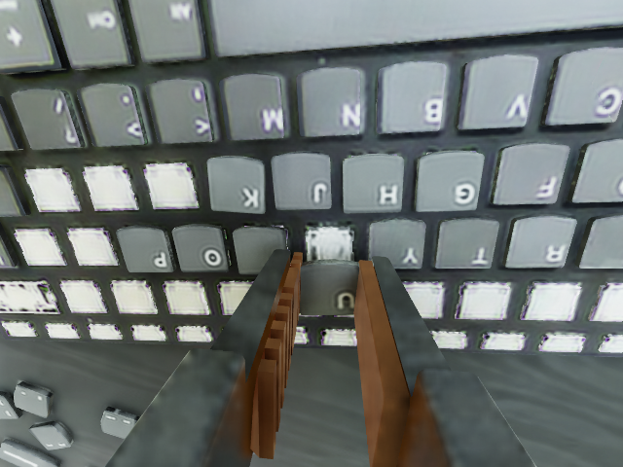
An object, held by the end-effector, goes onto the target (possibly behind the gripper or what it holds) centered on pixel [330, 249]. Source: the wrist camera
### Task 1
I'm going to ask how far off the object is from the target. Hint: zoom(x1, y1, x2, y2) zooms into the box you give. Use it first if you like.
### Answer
zoom(250, 190, 380, 320)
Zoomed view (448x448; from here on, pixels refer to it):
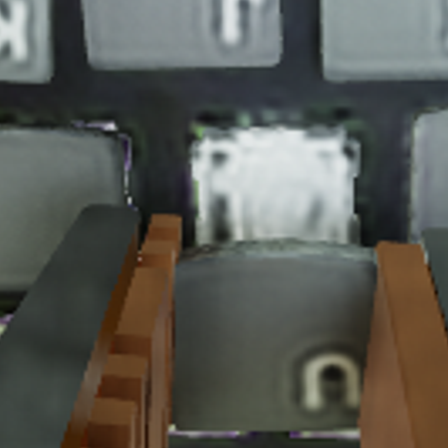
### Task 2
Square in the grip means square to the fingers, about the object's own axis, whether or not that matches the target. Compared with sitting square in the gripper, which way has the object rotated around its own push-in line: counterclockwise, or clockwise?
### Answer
It has rotated counterclockwise, by 7 degrees.
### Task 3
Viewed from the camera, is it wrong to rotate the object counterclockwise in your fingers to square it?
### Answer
Yes
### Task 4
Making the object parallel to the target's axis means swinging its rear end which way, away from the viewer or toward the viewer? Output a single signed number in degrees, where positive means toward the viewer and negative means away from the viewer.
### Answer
3
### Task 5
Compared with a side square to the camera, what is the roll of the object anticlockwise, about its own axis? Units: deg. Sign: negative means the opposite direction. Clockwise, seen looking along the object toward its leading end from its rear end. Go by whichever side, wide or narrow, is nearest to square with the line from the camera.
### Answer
4
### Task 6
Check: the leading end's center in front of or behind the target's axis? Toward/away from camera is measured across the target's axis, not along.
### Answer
behind
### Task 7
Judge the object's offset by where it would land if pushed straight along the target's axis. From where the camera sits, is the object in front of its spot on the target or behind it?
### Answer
behind
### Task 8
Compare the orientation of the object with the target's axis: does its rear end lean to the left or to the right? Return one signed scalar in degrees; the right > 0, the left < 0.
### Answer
1
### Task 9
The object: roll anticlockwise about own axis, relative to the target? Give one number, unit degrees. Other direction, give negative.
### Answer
1
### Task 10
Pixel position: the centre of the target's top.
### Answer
[276, 205]
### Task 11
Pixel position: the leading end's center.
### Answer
[271, 330]
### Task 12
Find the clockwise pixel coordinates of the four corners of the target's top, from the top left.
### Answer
[189, 133], [359, 130], [359, 274], [199, 275]
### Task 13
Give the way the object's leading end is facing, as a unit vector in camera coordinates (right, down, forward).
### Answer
[0.07, -0.43, 0.90]
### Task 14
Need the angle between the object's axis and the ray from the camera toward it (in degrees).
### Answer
36°
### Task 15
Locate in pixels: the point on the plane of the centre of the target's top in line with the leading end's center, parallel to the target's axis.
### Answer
[278, 236]
